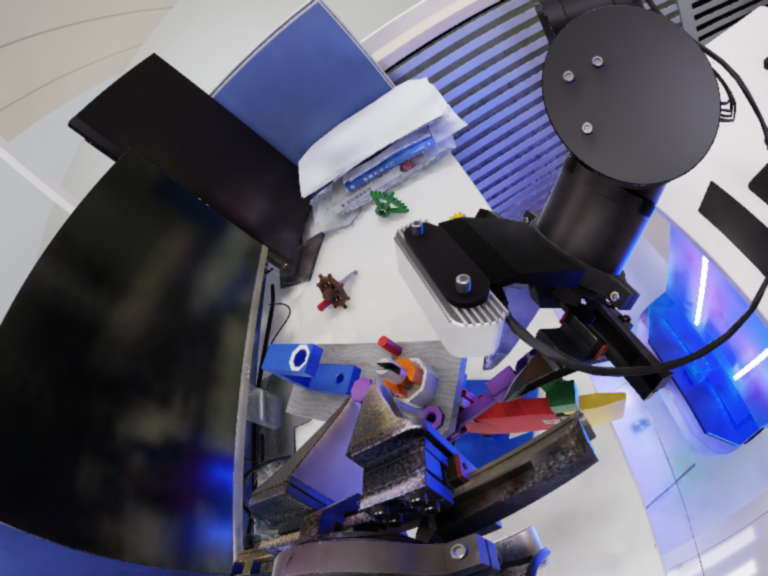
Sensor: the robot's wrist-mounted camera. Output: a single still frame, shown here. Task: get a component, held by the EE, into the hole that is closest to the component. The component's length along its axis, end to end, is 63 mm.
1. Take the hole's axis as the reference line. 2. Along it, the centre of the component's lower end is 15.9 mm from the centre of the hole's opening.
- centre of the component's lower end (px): (419, 415)
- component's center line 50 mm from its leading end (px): (375, 396)
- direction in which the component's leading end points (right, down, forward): [0.57, 0.49, 0.66]
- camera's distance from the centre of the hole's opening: 25.1 cm
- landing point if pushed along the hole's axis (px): (431, 420)
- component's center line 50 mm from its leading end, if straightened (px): (374, 394)
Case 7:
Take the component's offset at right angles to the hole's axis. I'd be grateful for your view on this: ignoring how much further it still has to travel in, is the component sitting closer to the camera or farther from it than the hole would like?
closer
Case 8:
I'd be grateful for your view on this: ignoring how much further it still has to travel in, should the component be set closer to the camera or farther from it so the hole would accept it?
farther
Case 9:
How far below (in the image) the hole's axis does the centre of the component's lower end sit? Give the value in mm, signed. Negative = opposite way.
1.4
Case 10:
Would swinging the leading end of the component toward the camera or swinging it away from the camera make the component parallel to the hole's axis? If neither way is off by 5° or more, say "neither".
neither
